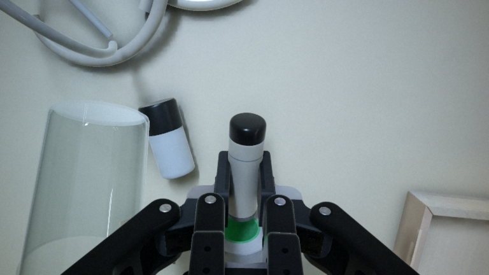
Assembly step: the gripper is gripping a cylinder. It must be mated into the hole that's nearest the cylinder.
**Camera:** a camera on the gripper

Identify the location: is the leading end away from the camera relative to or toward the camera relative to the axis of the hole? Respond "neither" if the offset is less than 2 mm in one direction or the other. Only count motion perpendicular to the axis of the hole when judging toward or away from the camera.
away
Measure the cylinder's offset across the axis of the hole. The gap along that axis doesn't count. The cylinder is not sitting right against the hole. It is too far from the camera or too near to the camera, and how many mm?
Too far from the camera, by 4.5 mm.
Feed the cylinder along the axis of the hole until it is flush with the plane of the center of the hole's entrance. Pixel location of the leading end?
[240, 221]
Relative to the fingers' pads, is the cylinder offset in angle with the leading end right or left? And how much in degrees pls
1 deg left
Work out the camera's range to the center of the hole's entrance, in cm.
21.0 cm
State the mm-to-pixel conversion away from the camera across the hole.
1.3
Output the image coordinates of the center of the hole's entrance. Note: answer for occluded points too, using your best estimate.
[239, 227]
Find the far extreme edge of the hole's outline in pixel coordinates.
[240, 214]
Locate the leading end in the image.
[240, 210]
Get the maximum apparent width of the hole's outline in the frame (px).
37
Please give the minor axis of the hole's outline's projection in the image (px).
27
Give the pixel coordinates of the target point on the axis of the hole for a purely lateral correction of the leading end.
[239, 216]
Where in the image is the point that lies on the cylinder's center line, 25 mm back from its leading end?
[243, 176]
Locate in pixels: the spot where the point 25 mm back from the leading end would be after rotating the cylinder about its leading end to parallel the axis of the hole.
[243, 176]
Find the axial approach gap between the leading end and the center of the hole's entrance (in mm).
8.5
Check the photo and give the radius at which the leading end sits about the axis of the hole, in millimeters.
4.5
